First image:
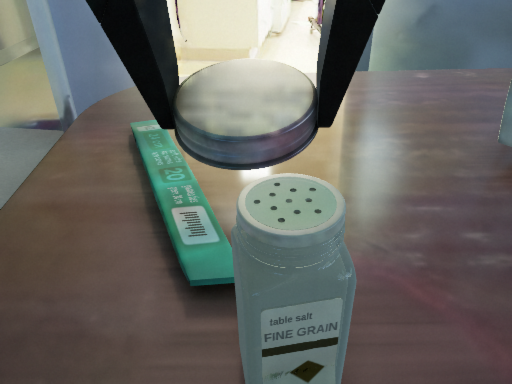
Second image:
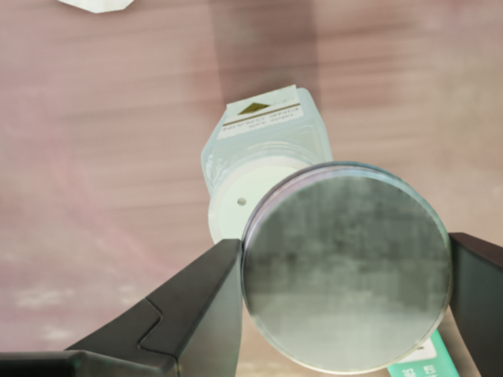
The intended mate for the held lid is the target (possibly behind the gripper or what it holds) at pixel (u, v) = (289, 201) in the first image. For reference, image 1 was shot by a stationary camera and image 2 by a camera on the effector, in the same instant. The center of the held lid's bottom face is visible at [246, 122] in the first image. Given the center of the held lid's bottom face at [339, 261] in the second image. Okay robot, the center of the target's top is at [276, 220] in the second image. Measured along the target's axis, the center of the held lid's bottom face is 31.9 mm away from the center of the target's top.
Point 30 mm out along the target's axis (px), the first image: [291, 123]
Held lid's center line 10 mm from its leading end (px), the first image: [244, 95]
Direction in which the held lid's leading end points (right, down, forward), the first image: [0.04, 0.70, 0.72]
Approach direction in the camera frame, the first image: [0.02, 0.83, 0.55]
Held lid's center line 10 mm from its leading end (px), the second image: [346, 274]
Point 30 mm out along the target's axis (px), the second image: [276, 271]
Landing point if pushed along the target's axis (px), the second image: [326, 208]
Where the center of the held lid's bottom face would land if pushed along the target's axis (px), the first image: [249, 205]

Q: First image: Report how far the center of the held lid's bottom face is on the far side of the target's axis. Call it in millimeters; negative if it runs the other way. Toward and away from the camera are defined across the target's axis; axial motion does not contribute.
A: -3

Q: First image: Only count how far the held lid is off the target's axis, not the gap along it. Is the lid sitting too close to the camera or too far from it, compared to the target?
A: Too close

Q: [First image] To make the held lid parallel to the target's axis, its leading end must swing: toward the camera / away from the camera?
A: Toward

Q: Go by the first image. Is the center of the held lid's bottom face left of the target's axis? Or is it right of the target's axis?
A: Left

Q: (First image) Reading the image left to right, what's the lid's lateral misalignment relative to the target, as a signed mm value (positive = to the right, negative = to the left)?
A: -14 mm
